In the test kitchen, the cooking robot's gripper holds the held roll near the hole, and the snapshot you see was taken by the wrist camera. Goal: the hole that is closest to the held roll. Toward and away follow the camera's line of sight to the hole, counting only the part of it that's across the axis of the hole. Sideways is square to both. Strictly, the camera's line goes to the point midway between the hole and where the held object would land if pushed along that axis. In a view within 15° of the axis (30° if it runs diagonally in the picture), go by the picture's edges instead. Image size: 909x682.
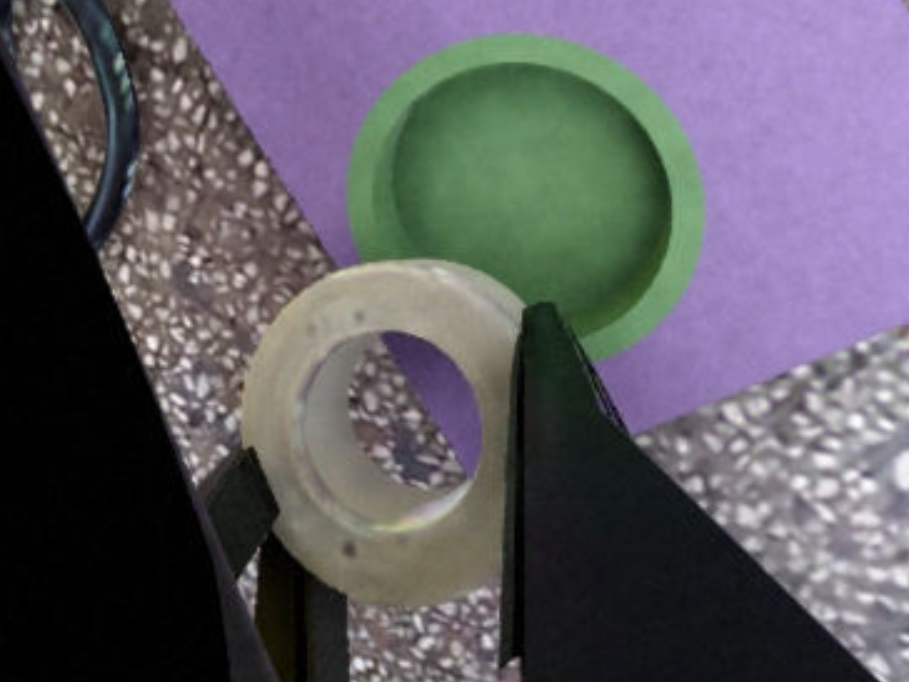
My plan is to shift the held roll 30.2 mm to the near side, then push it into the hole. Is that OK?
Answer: No. Tilt the held roll's back end 9.7° right and 18.4° to the far side, pivoting on its leading end. Then make that move, and push it straight in.
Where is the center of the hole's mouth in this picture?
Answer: (514, 208)
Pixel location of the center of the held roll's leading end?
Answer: (425, 402)
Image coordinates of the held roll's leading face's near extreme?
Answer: (491, 275)
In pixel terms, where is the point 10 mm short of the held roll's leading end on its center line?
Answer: (405, 416)
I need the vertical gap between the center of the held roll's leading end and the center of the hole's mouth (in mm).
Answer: 9.3
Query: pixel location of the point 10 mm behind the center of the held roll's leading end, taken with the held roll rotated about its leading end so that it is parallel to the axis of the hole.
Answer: (407, 442)
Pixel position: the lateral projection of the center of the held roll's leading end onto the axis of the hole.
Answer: (505, 229)
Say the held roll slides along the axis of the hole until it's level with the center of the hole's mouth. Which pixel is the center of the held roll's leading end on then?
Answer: (440, 370)
